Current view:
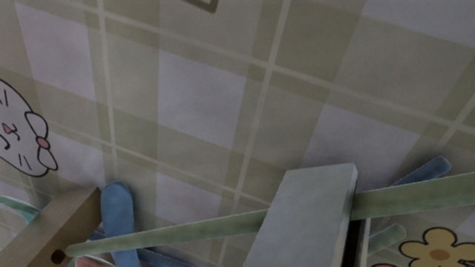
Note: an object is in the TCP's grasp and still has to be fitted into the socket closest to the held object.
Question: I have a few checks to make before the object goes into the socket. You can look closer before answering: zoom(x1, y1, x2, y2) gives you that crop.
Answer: zoom(30, 167, 130, 267)
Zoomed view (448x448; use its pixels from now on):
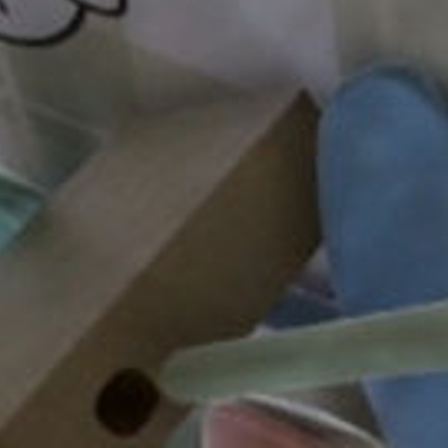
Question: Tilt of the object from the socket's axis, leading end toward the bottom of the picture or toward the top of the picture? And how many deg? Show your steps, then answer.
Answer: Leading end at (176, 377)
30 mm back along its center line: (376, 346)
If it were straight, that would be at (360, 367)
The difference has a component of 20.9 px toward the top of the picture
At about 10.89 px/mm, that's 20.9 / 10.89 = 1.9 mm
Its tail end leans asin(1.9 / 30) = 4° that way, so its leading end points toward the bottom of the picture
Answer: down, 4°
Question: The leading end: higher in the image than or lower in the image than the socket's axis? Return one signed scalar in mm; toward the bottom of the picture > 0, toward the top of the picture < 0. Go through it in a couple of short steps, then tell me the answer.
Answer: Leading end at (176, 377), socket at (127, 402)
Gap along the axis ≈ 5.2 mm
Pushed straight in, it lands at (147, 378)
Its miss has a component of 22.8 px toward the top of the picture
Scale that way ≈ 9.95 px/mm
Offset = 22.8 / 9.95 = 2.3 mm
Answer: -2.3
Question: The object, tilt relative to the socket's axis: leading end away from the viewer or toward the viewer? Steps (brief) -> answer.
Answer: Leading end at (176, 377)
30 mm back along its center line: (376, 346)
If it were straight, that would be at (360, 367)
The difference has a component of 15.9 px away from the viewer
At about 8.66 px/mm, that's 15.9 / 8.66 = 1.8 mm
Its tail end leans asin(1.8 / 30) = 3° that way, so its leading end points toward the viewer
Answer: toward
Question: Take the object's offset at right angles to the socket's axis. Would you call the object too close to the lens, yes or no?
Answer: No
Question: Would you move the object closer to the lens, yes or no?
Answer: Yes
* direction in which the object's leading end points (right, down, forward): [-0.86, 0.25, 0.44]
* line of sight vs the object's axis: 36°
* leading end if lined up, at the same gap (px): (156, 401)
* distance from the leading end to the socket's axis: 3.0 mm
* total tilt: 5°
